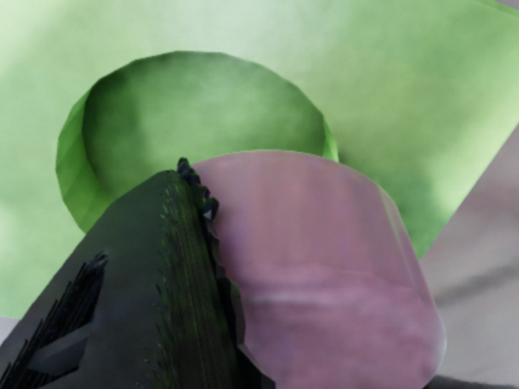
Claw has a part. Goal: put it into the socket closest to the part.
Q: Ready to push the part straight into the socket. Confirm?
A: No. Tilt the part's back end 10° towards the camera, pivoting on its leading end. Move the part 11.8 mm left and 8.9 mm towards the camera. Then guide it straight in.
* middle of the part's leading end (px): (262, 247)
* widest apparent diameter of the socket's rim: 285 px
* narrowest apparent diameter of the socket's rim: 232 px
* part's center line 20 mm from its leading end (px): (267, 350)
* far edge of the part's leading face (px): (256, 314)
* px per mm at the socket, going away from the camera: 4.1
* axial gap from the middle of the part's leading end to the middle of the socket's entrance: 7.7 mm
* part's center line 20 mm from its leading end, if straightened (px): (269, 338)
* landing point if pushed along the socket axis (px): (260, 221)
